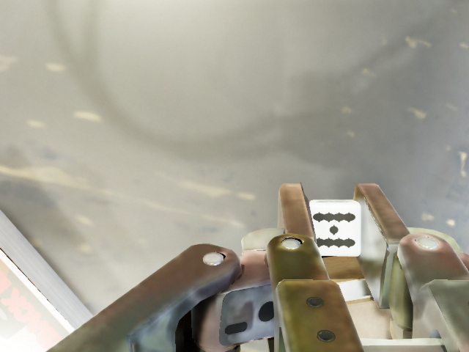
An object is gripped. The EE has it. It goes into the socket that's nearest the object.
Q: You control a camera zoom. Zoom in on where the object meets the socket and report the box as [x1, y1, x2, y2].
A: [240, 202, 390, 352]
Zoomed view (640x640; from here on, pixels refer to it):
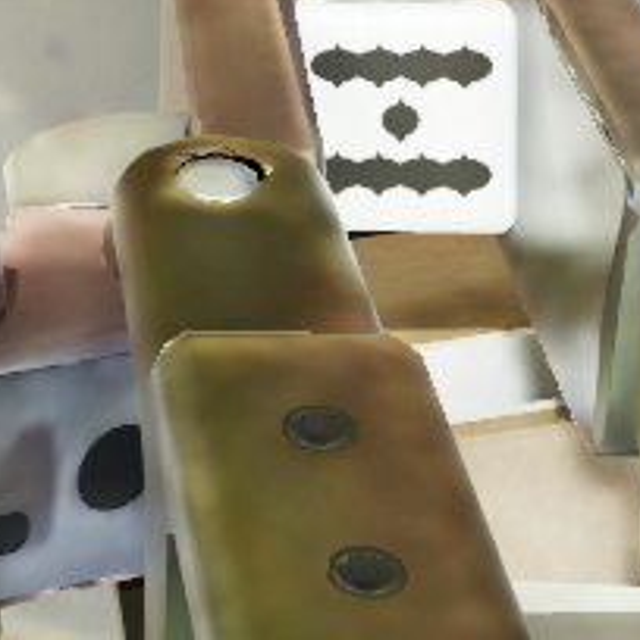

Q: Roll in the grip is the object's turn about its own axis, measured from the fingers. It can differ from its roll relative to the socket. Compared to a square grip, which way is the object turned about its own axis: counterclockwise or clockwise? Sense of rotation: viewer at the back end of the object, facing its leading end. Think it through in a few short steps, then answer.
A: Across its leading end, its midline runs from (290, 213) to (510, 217)
Square in the fingers, that would run from (291, 216) to (508, 214)
So it's rolled about 10° clockwise
So: clockwise

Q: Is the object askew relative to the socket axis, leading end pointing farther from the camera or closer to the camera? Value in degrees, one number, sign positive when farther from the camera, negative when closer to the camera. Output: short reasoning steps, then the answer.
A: If it were straight, the object would be seen about 79° from end-on
It's seen about 81° from end-on
Its back end leans 81 - 79 = 2° farther from the camera, so its leading end points closer to the camera
So: -2

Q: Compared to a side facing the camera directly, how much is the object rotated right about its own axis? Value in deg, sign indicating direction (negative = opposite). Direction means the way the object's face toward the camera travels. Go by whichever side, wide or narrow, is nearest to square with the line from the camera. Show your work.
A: Across its leading end, its midline runs from (290, 213) to (510, 217)
Square to the camera, that would run from (290, 213) to (510, 217)
So it's rolled about 0°
So: 0

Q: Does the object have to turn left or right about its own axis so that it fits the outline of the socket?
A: right
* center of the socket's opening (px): (483, 373)
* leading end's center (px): (399, 215)
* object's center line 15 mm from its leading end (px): (398, 9)
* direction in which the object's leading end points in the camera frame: [0.01, 1.00, 0.02]
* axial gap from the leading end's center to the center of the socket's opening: 12.3 mm
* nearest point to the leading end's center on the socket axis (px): (457, 207)
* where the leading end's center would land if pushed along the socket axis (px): (425, 381)
